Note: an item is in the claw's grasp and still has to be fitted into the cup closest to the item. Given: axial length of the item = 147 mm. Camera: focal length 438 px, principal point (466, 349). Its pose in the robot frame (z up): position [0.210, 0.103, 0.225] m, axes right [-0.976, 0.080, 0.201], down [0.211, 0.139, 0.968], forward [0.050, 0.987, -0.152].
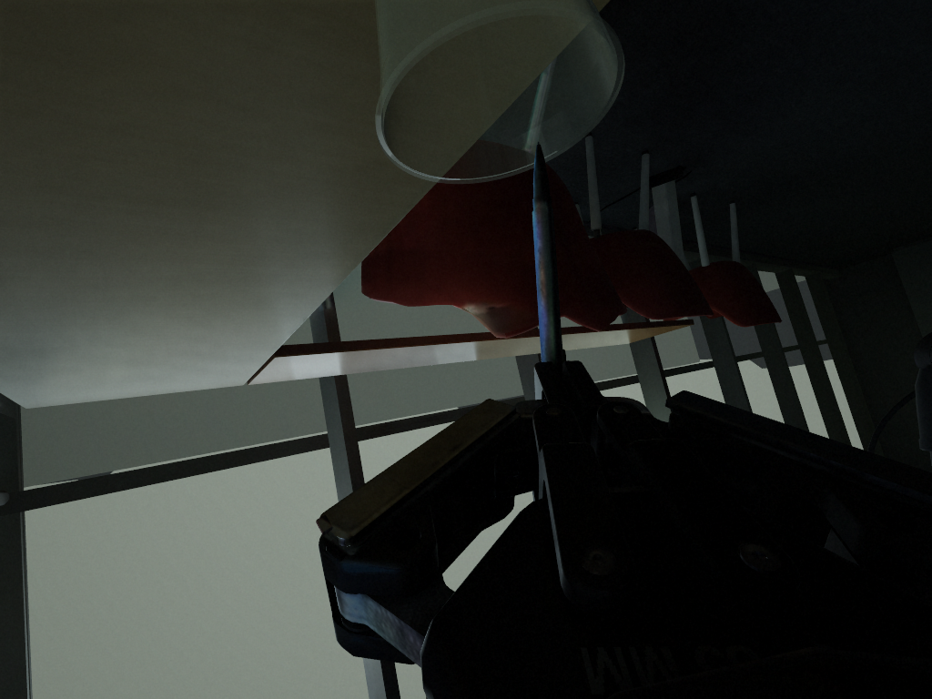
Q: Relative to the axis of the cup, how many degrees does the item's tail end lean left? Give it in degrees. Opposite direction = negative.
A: 10
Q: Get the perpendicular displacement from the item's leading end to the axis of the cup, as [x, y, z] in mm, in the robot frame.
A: [16.6, -18.6, 0.0]
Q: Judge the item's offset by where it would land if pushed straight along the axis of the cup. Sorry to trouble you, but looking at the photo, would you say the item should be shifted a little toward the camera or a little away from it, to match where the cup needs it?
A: toward
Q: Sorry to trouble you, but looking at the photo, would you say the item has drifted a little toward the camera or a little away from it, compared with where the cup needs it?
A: away
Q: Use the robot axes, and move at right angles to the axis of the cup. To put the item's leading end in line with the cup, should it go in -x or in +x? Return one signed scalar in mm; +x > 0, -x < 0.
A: 17
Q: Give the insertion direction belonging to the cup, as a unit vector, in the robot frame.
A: [0.00, 0.00, -1.00]
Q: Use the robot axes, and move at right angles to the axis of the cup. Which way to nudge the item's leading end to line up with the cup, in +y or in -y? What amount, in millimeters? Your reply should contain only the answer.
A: -y, 19 mm
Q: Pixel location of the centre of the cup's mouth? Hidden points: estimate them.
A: (499, 117)
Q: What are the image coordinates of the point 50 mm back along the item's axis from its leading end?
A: (544, 254)
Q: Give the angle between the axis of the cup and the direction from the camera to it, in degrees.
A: 55 degrees
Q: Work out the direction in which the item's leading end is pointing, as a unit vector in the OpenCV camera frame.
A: [-0.04, -0.99, 0.11]
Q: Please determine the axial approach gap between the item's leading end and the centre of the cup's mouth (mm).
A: 2 mm
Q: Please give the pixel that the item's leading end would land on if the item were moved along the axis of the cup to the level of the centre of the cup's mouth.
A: (537, 137)
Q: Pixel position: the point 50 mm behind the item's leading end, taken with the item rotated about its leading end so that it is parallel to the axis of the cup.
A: (565, 250)
